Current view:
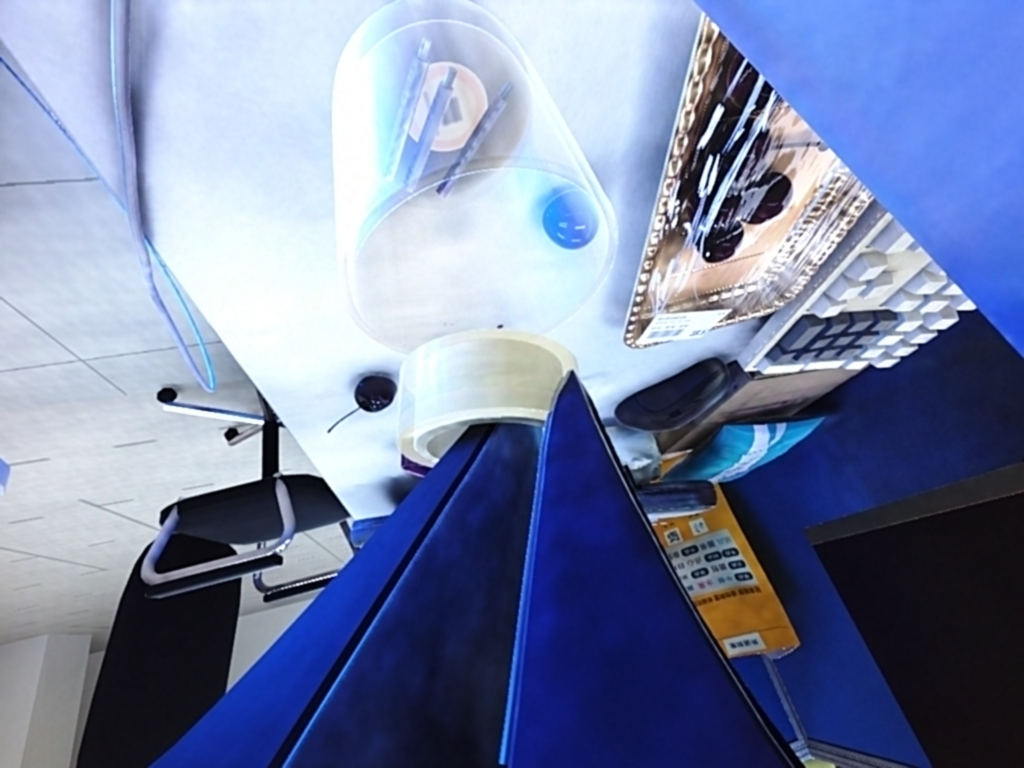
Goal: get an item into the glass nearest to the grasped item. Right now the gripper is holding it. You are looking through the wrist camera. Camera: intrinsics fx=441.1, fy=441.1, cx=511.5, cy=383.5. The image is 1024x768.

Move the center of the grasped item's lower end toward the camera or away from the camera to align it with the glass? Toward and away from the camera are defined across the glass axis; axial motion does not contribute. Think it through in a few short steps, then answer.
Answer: Leading end at [490, 376], glass at [486, 285]
Gap along the axis ≈ 34.3 mm
Pushed straight in, it lands at [462, 269]
Its miss has a component of 21.9 px toward the camera
Scale that way ≈ 2.44 px/mm
Offset = 21.9 / 2.44 = 9.0 mm
Final answer: away
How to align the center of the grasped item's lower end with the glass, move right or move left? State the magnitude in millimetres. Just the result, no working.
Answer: right, 5.3 mm
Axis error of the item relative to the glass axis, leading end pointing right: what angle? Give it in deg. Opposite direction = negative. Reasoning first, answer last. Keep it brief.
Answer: Leading end at [490, 376]
10 mm back along its center line: [492, 416]
If it were straight, that would be at [500, 414]
The difference has a component of 8.3 px left
At about 4.44 px/mm, that's 8.3 / 4.44 = 1.9 mm
Its rear end leans asin(1.9 / 10) = 11° that way, so its leading end points right
Final answer: 11
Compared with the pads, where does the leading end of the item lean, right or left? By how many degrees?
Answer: 0°
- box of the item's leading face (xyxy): [400, 328, 577, 410]
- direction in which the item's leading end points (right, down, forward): [-0.06, -0.90, 0.44]
